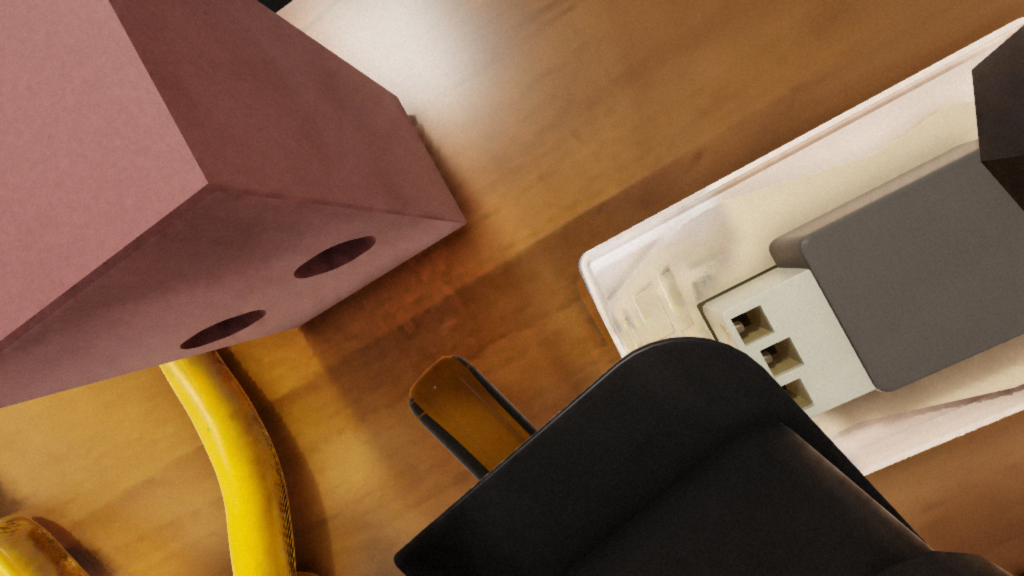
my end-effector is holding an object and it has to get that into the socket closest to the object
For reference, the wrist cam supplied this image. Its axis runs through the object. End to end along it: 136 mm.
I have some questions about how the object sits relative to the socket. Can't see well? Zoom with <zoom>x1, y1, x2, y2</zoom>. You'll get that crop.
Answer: <zoom>200, 80, 640, 520</zoom>
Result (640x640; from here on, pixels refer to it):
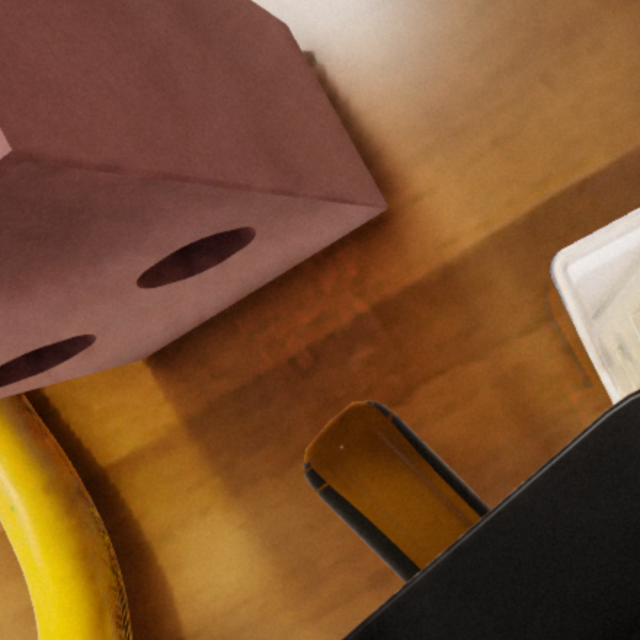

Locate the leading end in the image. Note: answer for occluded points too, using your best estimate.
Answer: [327, 423]

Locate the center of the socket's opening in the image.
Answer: [198, 258]

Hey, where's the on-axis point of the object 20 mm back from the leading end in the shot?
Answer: [421, 517]

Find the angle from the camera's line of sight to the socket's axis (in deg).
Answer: 76°

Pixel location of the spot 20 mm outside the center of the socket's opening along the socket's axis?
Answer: [265, 379]

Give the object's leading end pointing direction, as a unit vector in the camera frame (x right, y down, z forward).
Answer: [-0.69, -0.72, -0.07]

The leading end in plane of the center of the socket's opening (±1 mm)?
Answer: No

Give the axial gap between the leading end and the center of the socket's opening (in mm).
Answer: 30.0 mm

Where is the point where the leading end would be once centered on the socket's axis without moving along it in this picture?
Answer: [298, 440]

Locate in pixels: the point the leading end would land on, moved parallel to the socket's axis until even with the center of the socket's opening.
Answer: [229, 246]

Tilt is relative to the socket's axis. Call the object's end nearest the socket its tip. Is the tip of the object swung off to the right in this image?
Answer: No.

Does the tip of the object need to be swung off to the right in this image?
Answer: Yes.

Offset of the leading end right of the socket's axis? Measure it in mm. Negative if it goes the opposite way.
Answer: 4.6

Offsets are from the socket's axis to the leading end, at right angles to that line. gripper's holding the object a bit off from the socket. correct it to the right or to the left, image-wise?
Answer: to the left

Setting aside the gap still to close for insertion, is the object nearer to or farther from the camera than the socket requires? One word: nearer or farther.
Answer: farther

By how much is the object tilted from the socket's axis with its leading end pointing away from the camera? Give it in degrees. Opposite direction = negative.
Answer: -1
